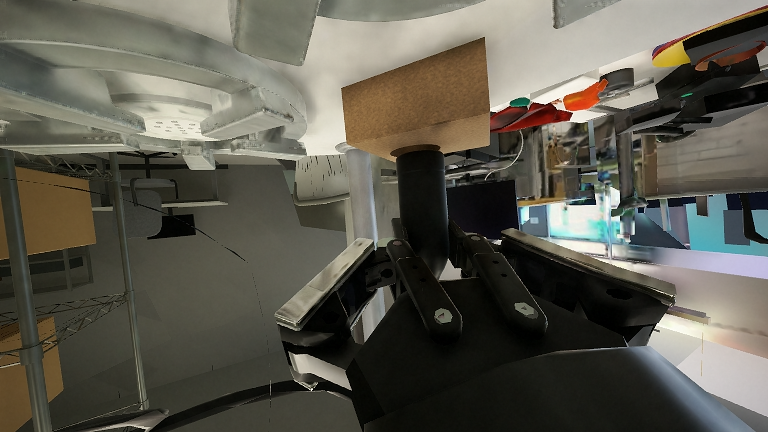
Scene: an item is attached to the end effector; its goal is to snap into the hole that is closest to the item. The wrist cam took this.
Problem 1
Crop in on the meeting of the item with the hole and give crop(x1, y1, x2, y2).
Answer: crop(320, 120, 490, 290)
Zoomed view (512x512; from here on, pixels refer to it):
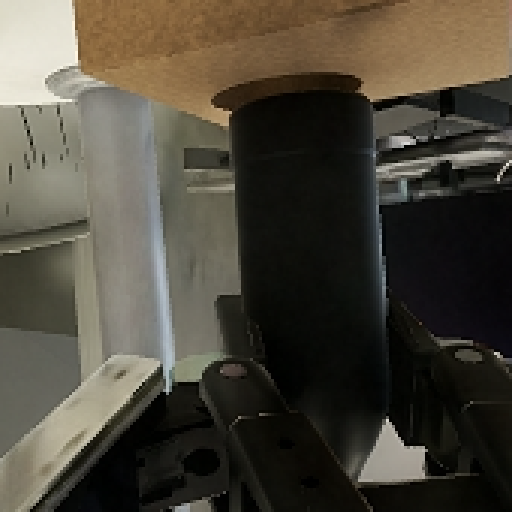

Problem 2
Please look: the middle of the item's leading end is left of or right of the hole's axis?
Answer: right

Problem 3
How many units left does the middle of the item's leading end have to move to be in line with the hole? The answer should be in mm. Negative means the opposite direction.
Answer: +2.7

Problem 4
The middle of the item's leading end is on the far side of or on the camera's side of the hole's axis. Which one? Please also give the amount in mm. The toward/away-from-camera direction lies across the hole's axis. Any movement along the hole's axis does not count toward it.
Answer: Unclear from this view: probably between 12.0 mm to the camera's side and 2.0 mm to the far side. A closer look or another angle would help.

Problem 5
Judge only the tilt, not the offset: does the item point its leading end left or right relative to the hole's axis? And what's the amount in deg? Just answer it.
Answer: right, 1°

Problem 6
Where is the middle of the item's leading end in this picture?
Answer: [299, 106]

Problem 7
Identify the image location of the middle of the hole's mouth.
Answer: [285, 94]

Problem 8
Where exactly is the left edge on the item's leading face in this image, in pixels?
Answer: [226, 114]

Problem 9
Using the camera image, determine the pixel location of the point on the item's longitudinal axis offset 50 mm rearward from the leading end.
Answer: [314, 332]

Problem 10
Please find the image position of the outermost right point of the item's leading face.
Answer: [373, 98]

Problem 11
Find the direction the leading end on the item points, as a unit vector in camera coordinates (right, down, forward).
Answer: [-0.07, -1.00, -0.02]

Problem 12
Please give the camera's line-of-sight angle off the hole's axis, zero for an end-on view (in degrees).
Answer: 78°

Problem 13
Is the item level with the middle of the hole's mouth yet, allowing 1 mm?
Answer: no

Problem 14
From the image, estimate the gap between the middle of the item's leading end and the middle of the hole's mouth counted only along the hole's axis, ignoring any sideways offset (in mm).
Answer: 3.8 mm

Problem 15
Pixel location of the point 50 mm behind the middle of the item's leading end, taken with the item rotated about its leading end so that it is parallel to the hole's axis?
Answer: [318, 331]

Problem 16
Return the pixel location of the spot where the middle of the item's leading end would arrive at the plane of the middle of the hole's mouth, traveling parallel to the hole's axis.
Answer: [297, 89]

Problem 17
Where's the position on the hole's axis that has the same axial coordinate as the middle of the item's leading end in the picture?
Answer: [287, 111]
